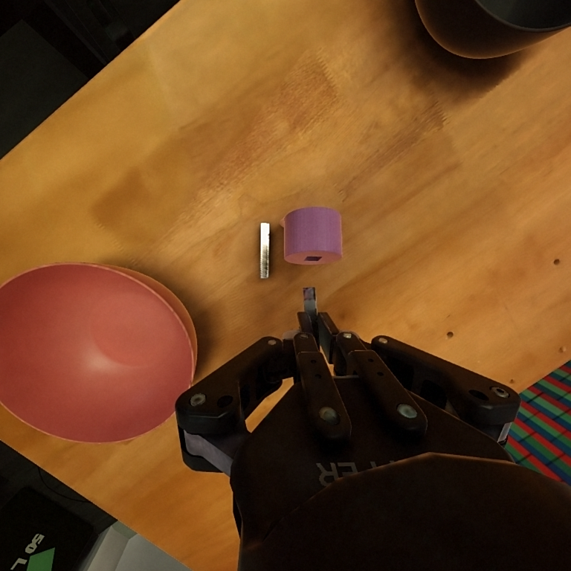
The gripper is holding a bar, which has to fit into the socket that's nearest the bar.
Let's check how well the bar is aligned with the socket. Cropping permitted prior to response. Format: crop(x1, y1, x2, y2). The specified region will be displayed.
crop(260, 250, 370, 360)
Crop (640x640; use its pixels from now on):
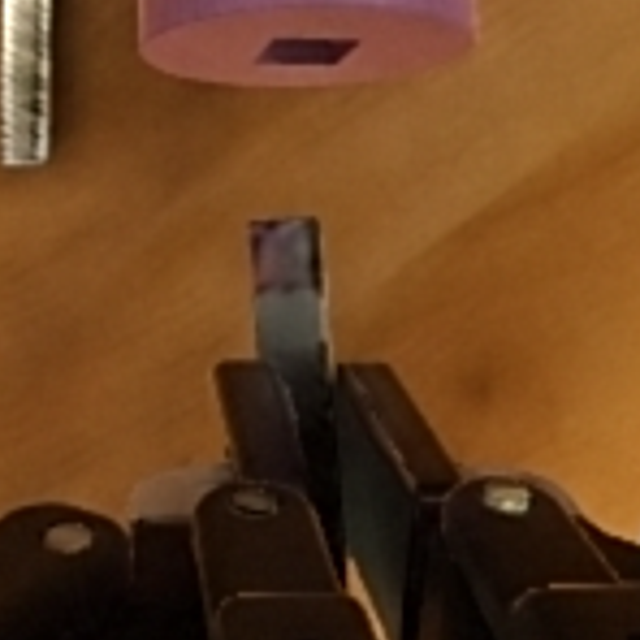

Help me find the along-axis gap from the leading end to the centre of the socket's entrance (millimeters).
24.5 mm

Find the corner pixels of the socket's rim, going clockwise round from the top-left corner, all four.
x=273, y=37, x=365, y=39, x=335, y=65, x=251, y=63

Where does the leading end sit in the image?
x=287, y=229

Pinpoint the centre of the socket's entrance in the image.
x=305, y=52

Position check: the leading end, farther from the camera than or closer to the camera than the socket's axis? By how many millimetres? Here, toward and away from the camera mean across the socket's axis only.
Unclear from this view: somewhere between 2.0 mm closer and 10.0 mm farther. A closer look or another angle would help.

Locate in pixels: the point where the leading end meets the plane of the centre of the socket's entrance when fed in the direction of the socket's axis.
x=284, y=57

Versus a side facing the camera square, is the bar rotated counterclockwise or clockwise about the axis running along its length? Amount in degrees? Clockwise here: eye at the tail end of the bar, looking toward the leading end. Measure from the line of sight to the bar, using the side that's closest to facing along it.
Counterclockwise, 4 deg

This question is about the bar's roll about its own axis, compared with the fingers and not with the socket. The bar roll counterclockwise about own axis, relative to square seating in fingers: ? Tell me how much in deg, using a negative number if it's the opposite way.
14

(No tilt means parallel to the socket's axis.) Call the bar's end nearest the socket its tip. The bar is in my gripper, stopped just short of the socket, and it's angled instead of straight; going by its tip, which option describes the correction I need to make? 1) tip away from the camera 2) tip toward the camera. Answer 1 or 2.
2

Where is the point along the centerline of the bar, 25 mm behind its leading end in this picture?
x=296, y=409

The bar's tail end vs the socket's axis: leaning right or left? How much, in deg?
Right, 2 deg

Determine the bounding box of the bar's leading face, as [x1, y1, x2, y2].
[248, 215, 323, 242]

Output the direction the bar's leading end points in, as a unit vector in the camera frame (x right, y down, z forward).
[-0.02, -0.96, 0.27]

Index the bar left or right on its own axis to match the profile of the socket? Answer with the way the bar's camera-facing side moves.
Right

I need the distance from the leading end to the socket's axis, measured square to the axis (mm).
4.2 mm
